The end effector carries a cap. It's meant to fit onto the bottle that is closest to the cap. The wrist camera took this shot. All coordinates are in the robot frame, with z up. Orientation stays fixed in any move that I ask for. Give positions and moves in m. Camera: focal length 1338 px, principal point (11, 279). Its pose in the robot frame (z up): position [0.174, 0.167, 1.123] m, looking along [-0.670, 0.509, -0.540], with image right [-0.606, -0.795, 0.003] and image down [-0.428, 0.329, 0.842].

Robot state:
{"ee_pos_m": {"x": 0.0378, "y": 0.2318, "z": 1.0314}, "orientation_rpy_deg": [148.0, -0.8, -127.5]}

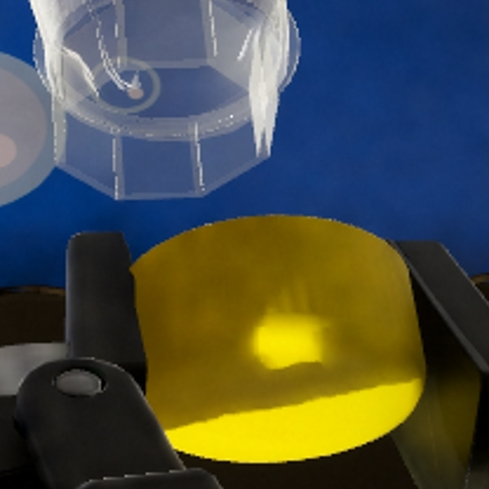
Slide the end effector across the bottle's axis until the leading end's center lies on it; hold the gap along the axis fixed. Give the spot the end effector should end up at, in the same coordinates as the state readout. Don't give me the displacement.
{"x": 0.0462, "y": 0.2388, "z": 1.0314}
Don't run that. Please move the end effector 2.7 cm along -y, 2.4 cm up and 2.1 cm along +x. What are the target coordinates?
{"x": 0.0588, "y": 0.2048, "z": 1.0554}
